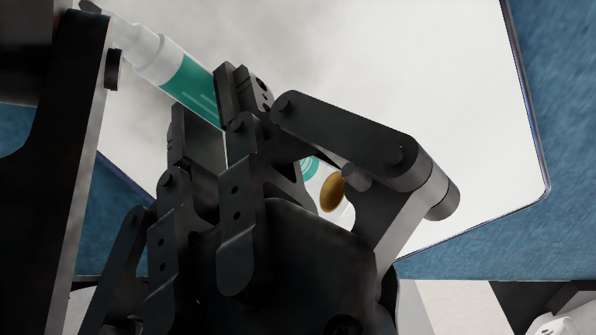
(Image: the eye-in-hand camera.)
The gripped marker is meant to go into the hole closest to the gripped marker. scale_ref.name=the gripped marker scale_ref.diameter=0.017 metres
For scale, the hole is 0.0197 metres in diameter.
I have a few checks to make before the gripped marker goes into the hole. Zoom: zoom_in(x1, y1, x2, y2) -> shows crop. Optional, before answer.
zoom_in(280, 120, 390, 230)
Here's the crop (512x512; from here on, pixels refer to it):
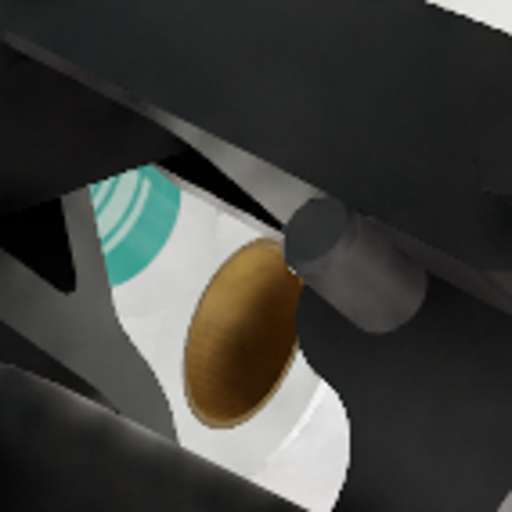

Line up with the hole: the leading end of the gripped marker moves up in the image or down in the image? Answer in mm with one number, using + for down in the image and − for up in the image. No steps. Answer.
+5.1

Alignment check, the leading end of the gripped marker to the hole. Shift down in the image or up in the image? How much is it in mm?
Down, 5.1 mm

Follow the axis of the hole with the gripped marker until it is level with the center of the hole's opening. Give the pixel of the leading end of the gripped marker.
(236, 278)

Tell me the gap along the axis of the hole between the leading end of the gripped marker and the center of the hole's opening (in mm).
11.2 mm

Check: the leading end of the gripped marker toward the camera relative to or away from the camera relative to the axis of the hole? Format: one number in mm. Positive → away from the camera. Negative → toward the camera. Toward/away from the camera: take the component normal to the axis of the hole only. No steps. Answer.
+5.2

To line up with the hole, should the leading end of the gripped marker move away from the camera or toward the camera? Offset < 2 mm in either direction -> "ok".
Toward

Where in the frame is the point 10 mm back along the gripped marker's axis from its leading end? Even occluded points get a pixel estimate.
(99, 206)

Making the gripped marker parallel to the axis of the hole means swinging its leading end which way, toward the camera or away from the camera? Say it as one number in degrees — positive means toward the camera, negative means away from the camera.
+16.7

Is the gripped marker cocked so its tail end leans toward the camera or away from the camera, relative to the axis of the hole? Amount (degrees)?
Toward, 16.7°

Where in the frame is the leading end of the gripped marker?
(153, 246)

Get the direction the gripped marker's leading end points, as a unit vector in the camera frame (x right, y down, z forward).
[0.58, 0.42, 0.70]

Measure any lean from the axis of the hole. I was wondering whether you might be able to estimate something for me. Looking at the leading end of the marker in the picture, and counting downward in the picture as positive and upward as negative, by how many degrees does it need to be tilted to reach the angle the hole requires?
-9.9°

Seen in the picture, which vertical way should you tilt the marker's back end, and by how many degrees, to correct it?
Down, 9.9°

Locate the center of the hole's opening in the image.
(243, 332)

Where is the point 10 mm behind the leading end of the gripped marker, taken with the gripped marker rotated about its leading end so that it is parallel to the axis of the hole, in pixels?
(77, 215)
